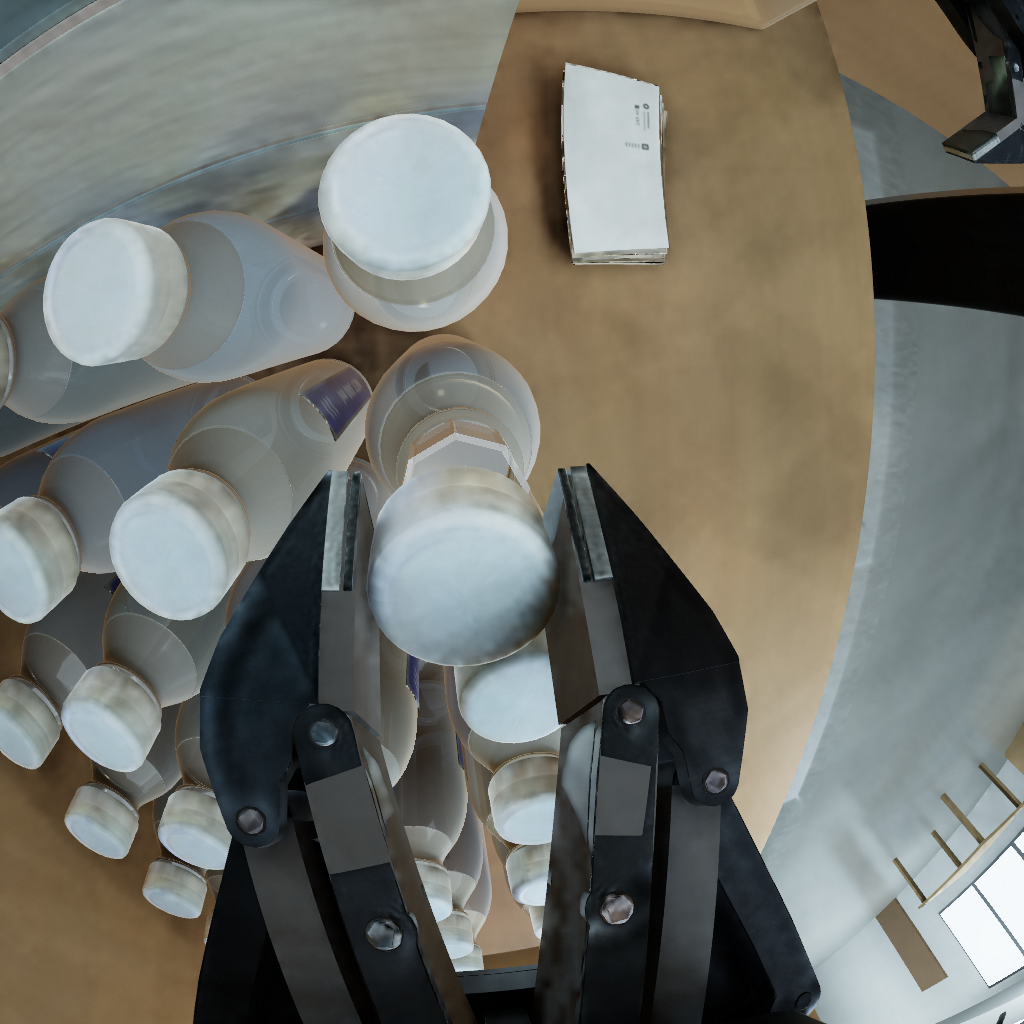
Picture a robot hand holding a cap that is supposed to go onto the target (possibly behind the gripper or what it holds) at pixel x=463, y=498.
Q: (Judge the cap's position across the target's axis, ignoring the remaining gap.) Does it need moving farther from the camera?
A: No.

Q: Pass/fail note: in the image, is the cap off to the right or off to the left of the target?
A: Off to the left

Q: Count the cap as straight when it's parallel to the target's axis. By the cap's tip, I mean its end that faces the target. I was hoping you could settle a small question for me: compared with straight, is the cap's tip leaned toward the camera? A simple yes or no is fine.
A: Yes

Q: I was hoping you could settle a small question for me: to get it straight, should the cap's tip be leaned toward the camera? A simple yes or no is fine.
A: No

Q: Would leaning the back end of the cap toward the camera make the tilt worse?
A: No
